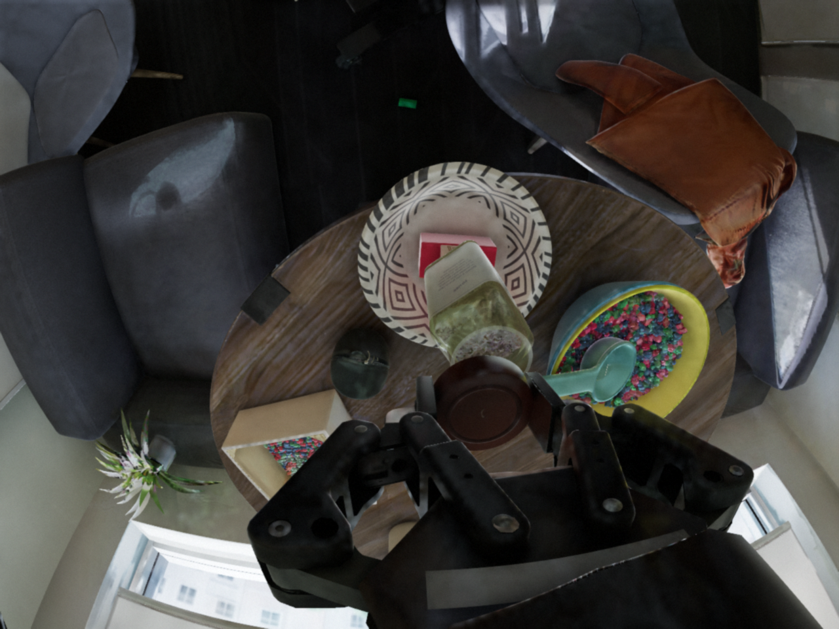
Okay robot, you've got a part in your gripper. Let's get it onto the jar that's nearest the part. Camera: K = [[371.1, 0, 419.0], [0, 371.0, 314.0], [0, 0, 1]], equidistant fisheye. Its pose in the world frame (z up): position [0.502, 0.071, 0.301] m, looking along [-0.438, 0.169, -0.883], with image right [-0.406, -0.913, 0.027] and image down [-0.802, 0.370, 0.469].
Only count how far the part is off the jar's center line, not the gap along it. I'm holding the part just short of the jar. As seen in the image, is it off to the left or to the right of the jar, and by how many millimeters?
To the left, 9.9 mm
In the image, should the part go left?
No
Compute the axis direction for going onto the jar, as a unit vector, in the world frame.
[0.00, 0.00, -1.00]
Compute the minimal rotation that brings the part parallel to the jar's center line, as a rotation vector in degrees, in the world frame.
[-1, 0, 0]
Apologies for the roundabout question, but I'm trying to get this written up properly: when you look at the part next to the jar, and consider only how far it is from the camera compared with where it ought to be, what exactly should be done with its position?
Move it closer to the camera
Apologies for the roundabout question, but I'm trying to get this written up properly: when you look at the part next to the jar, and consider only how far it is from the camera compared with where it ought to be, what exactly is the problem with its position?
It's too far from the camera
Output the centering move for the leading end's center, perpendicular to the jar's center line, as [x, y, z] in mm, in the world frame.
[7.7, -10.8, 0.0]
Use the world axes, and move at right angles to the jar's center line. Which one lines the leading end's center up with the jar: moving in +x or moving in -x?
+x
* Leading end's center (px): (479, 397)
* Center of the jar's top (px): (492, 362)
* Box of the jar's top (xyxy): [450, 325, 532, 394]
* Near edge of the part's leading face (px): (467, 357)
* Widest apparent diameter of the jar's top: 84 px
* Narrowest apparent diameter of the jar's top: 66 px
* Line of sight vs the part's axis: 41°
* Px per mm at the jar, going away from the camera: 1.7
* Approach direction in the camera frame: [-0.03, -0.47, 0.88]
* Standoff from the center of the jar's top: 10.6 mm
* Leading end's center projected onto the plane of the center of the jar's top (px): (475, 382)
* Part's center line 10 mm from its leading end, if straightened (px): (482, 412)
